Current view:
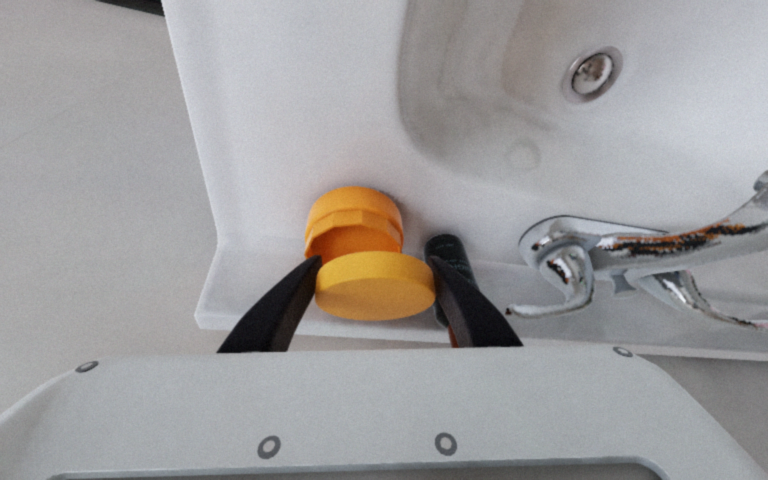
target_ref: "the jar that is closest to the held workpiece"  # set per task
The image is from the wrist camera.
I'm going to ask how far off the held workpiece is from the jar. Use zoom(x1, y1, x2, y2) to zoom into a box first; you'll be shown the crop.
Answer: zoom(210, 110, 470, 370)
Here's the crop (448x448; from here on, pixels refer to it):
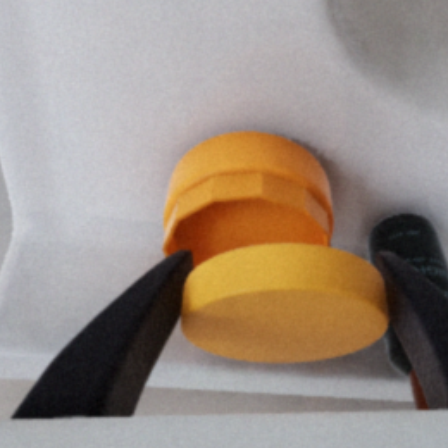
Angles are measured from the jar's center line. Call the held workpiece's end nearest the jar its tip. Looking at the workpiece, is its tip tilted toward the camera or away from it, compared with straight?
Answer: toward
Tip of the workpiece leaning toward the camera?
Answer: Yes
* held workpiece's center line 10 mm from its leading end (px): (285, 316)
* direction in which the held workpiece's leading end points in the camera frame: [-0.03, -0.84, 0.54]
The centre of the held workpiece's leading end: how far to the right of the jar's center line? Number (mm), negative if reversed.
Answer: 13.8
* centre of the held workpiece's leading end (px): (284, 291)
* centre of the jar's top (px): (248, 257)
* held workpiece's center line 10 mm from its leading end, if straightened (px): (285, 313)
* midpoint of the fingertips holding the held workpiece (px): (285, 271)
